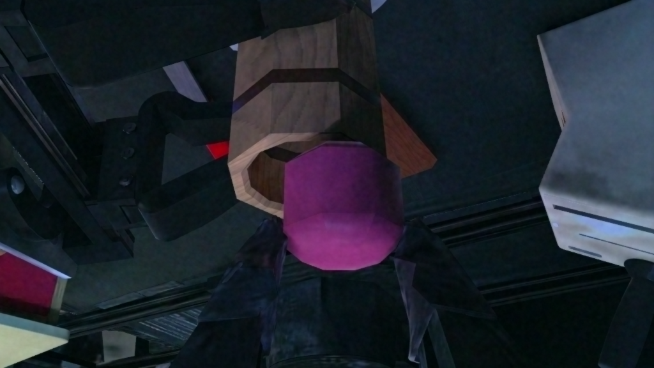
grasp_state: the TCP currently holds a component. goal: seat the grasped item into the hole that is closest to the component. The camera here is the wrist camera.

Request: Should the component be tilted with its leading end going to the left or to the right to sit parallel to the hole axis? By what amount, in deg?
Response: 1 degree left

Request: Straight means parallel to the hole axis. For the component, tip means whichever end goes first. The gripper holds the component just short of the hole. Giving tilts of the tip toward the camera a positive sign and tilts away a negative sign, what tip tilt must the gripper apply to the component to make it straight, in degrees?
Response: -5°

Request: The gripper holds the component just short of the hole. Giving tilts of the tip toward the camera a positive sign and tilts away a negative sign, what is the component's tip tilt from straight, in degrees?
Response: +5°

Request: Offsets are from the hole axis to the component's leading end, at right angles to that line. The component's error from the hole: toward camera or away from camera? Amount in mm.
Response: Toward camera, 16.3 mm.

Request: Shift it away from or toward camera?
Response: Away
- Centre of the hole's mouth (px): (308, 180)
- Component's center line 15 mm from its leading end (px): (341, 216)
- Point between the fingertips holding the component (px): (338, 220)
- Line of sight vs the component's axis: 60 degrees
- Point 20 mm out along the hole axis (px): (309, 245)
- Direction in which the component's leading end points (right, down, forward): [-0.01, -0.88, 0.47]
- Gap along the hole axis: 5.2 mm
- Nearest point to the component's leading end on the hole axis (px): (308, 196)
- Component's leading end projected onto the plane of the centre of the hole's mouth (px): (339, 144)
